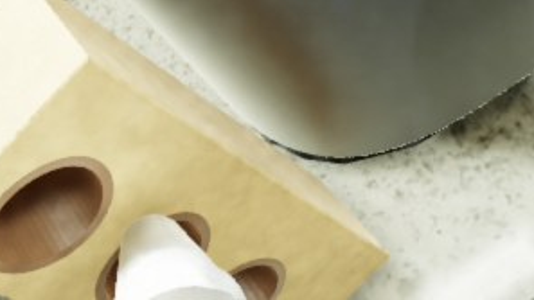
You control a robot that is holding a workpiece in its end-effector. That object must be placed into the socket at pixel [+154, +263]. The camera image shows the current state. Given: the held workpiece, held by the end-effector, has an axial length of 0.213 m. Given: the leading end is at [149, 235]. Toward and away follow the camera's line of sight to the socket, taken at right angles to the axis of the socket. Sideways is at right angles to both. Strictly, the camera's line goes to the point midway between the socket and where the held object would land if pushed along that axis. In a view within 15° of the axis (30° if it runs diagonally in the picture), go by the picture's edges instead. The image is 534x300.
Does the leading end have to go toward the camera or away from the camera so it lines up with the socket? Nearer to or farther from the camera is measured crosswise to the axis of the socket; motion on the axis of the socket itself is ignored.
Away
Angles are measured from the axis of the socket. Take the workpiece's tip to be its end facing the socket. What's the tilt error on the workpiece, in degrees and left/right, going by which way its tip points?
11° right
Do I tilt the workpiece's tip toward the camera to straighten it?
Yes.
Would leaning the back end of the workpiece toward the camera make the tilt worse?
Yes
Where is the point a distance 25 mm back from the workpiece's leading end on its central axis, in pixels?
[168, 290]
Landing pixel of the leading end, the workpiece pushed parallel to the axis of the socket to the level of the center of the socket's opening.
[143, 226]
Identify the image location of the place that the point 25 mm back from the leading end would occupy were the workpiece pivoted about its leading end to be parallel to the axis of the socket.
[194, 299]
